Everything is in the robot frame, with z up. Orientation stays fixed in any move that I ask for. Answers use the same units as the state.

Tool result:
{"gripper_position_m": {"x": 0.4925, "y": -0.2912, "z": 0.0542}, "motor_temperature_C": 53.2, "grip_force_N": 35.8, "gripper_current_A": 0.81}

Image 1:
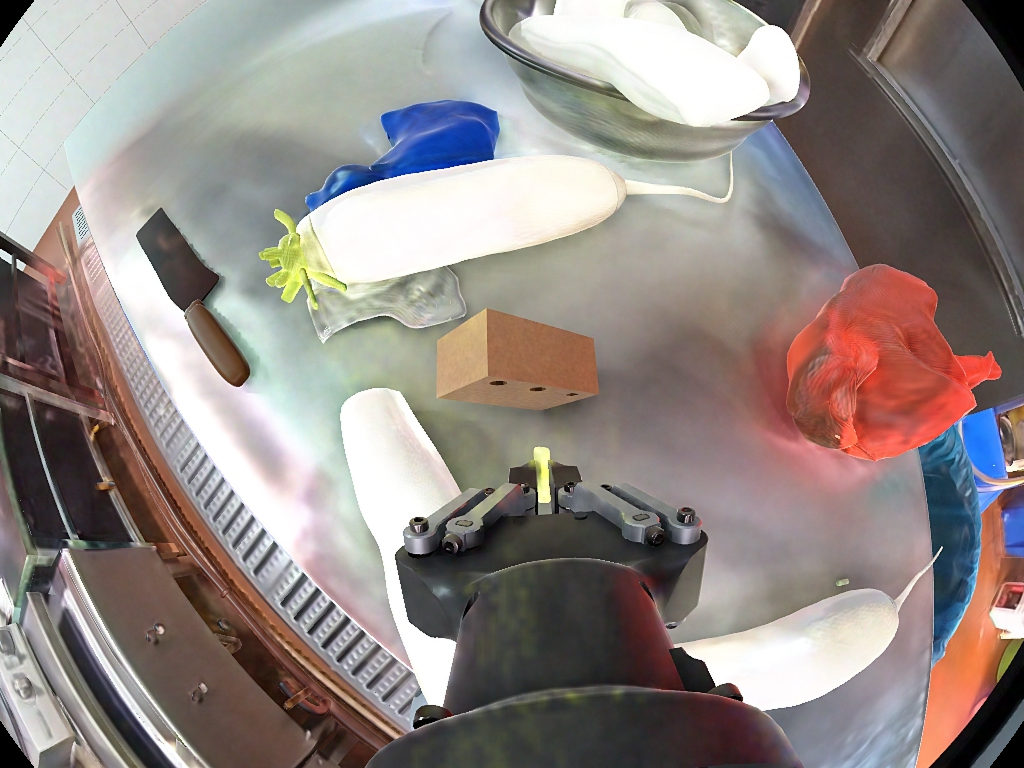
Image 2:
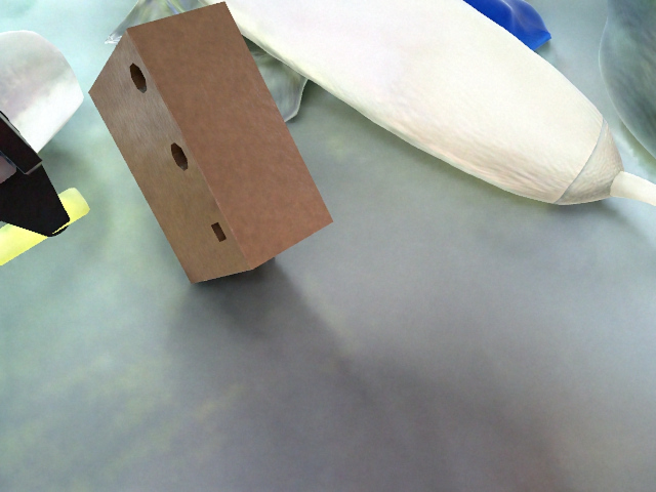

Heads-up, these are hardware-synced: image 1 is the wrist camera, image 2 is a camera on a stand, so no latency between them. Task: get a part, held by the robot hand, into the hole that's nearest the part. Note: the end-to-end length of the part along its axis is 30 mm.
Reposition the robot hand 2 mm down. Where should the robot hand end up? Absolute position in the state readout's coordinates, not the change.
{"x": 0.4925, "y": -0.2912, "z": 0.0522}
